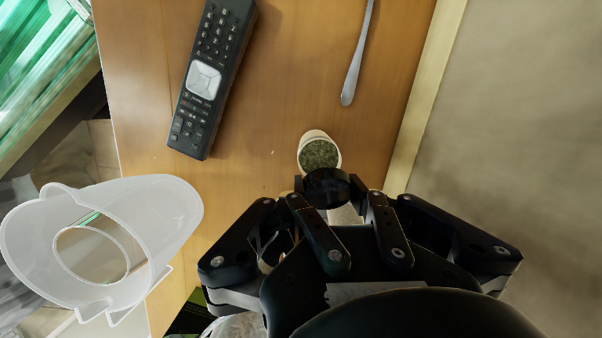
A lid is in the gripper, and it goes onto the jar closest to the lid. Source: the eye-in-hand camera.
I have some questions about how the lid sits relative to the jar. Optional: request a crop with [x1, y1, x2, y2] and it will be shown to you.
[260, 130, 370, 240]
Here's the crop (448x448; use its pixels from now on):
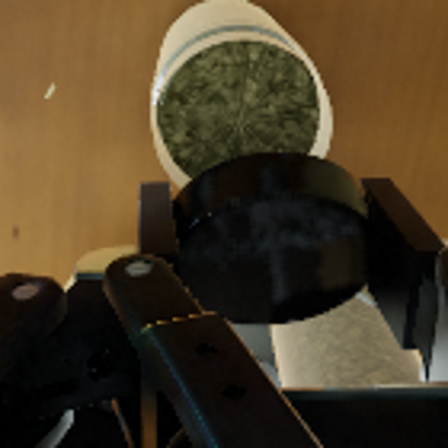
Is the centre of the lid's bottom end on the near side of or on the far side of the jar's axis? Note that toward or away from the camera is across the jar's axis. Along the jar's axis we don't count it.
Far side
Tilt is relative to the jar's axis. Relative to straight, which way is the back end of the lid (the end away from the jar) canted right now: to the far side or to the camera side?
Far side
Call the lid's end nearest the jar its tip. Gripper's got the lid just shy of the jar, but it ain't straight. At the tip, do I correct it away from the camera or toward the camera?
Away
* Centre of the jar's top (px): (239, 119)
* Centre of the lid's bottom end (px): (266, 223)
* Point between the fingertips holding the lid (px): (260, 216)
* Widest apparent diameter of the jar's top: 161 px
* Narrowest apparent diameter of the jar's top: 152 px
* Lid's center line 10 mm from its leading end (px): (272, 258)
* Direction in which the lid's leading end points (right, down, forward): [-0.02, -0.70, 0.72]
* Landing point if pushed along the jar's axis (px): (261, 204)
